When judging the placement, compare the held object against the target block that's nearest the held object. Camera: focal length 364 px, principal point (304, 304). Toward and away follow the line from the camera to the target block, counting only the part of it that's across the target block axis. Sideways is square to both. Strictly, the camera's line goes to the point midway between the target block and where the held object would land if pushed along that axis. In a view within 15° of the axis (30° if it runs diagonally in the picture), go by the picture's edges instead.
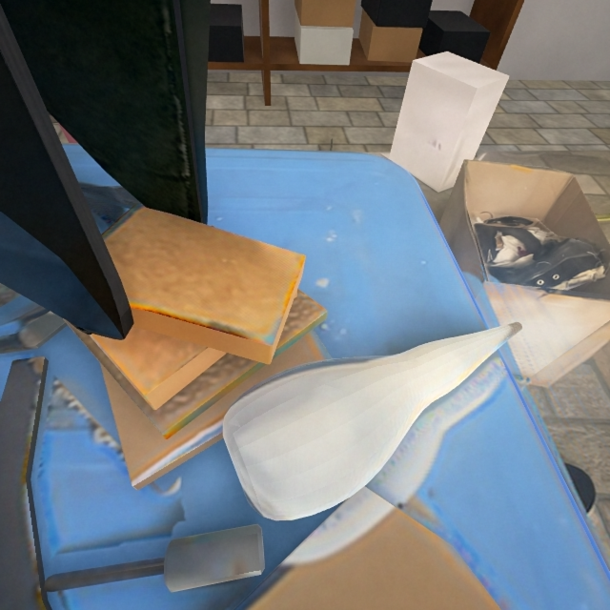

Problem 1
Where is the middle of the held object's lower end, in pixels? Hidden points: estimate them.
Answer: (194, 288)
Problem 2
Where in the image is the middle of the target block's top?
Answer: (193, 295)
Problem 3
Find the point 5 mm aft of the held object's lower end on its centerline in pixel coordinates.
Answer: (192, 275)
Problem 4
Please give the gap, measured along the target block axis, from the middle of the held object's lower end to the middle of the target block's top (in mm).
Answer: 5.7
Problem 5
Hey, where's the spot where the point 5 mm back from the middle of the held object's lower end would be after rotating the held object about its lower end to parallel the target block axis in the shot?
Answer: (190, 275)
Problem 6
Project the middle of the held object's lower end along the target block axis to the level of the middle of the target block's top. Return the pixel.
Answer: (197, 301)
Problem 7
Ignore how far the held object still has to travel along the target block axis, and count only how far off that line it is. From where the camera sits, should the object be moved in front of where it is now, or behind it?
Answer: behind
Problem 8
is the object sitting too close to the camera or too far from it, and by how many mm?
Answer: too close to the camera, 2.7 mm
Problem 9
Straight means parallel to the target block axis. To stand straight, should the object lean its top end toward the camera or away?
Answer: toward
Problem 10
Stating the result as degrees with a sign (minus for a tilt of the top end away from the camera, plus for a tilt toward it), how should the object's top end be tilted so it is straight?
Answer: +2°
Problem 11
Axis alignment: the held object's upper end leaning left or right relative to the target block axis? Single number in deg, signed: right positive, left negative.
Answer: +6
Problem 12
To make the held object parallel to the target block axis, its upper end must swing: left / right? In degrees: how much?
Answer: 6 deg left
